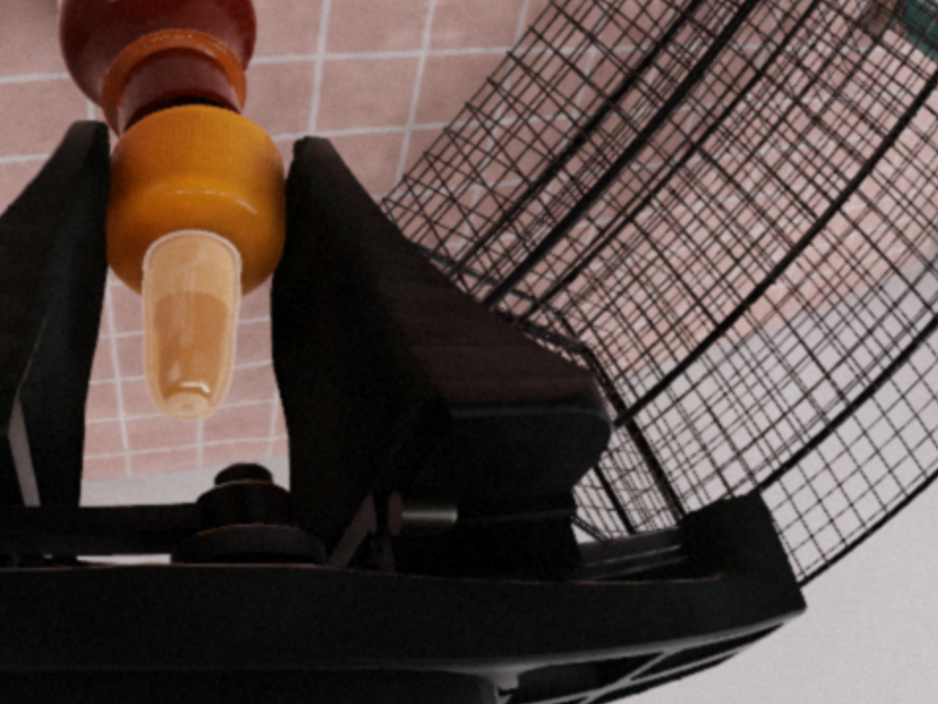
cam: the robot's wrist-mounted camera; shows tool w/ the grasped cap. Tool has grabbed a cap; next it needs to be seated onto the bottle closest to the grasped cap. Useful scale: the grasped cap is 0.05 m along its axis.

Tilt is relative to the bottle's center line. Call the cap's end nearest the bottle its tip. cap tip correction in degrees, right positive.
-9
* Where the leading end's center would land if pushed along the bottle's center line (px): [187, 142]
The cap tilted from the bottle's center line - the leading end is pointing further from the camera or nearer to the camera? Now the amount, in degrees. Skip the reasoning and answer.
Nearer, 1 degree
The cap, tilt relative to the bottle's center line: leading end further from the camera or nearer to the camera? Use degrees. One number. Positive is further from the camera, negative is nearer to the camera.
-1
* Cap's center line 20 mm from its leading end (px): [195, 256]
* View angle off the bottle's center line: 35 degrees
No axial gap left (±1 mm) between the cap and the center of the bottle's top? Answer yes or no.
No
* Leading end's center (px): [195, 176]
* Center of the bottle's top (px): [184, 143]
